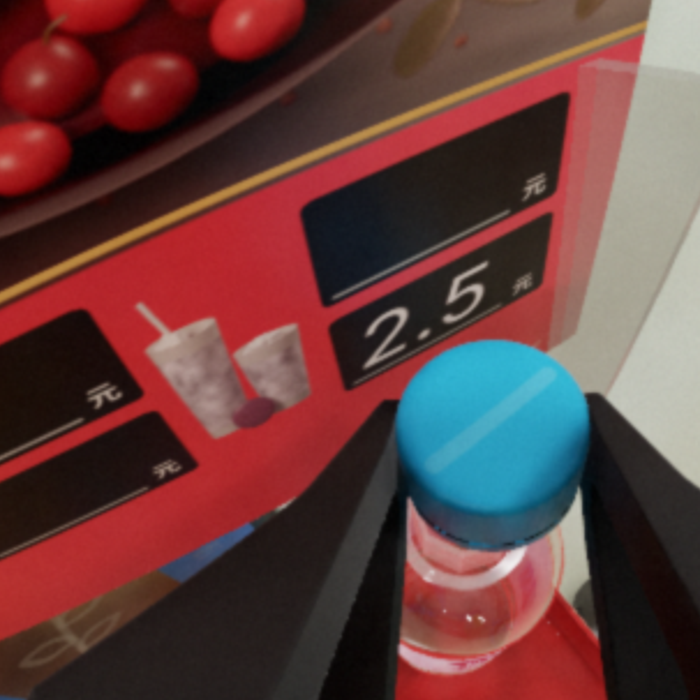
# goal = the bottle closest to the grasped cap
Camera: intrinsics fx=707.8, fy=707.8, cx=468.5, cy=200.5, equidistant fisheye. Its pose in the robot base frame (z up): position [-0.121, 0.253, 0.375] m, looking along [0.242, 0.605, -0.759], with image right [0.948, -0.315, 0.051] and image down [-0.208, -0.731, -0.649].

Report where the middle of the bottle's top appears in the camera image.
x=467, y=503
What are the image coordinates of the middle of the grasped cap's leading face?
x=492, y=468
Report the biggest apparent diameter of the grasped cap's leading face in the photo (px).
174 px
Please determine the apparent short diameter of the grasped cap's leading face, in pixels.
158 px
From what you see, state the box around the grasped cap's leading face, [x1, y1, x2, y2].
[405, 392, 580, 551]
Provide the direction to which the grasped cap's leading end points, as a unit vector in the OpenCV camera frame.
[0.03, 0.68, 0.74]
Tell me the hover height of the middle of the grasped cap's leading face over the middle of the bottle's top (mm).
32 mm
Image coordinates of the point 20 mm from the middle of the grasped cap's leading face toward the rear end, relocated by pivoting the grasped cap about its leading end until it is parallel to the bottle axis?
x=503, y=424
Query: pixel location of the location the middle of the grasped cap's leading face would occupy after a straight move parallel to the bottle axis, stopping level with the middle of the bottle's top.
x=480, y=516
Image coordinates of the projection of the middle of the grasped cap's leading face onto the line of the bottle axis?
x=477, y=452
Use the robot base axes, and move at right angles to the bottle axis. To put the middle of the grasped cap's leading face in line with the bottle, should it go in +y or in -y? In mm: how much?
+y, 4 mm
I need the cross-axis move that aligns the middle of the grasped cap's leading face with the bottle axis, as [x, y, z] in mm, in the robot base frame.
[-1.6, 3.7, 0.0]
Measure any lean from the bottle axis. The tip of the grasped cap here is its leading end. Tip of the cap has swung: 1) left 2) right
2
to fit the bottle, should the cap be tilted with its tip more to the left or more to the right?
left
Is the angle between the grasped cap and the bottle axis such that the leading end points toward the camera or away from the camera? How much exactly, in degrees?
toward, 1.0°
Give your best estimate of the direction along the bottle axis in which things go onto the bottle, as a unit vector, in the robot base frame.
[0.00, 0.00, -1.00]
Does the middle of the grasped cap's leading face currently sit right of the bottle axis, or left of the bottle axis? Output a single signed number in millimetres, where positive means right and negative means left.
3
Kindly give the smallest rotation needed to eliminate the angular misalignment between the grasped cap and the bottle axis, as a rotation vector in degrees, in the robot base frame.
[3, 4, 0]
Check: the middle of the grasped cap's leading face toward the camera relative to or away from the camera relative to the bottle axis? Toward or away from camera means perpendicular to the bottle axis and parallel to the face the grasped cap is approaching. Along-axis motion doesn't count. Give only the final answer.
toward
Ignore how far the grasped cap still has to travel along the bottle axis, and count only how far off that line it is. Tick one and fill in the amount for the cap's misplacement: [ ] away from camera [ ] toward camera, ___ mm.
Toward camera, 2 mm
